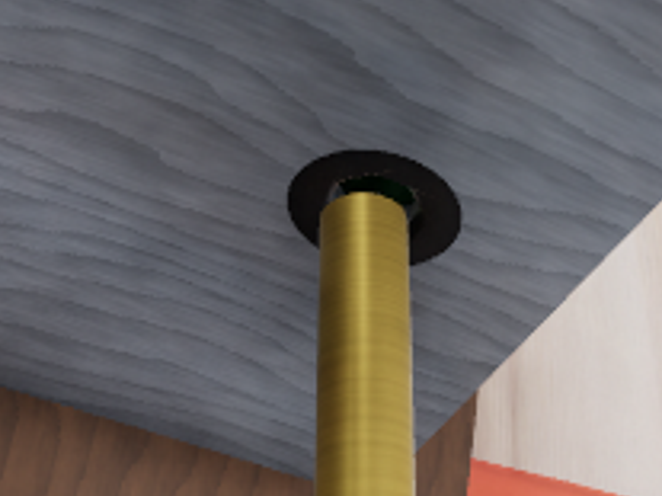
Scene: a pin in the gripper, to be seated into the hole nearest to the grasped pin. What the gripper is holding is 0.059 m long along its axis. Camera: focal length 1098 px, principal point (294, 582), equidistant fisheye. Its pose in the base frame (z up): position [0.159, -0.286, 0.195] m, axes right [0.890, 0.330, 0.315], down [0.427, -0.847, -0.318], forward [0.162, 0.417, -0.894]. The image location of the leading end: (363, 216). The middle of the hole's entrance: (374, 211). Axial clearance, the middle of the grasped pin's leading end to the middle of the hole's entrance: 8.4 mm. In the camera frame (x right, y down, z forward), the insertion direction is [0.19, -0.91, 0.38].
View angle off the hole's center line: 48 degrees
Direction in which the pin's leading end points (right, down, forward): [0.03, -0.94, 0.34]
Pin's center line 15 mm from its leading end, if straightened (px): (335, 345)
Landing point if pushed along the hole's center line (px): (376, 153)
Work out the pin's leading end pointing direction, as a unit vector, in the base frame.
[-0.32, 0.95, 0.01]
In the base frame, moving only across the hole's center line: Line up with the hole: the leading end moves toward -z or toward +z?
-z
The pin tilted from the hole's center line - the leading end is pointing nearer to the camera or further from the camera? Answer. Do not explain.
Nearer
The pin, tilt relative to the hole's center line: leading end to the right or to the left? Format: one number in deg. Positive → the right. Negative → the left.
-10
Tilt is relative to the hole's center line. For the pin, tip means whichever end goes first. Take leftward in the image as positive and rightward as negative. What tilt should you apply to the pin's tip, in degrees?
-10°
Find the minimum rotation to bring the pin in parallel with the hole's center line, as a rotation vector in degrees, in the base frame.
[0, 0, -10]
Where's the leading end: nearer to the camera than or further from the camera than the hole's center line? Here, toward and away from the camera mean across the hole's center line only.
Nearer
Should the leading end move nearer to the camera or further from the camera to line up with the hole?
Further
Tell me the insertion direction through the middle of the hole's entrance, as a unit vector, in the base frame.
[-0.16, 0.99, 0.01]
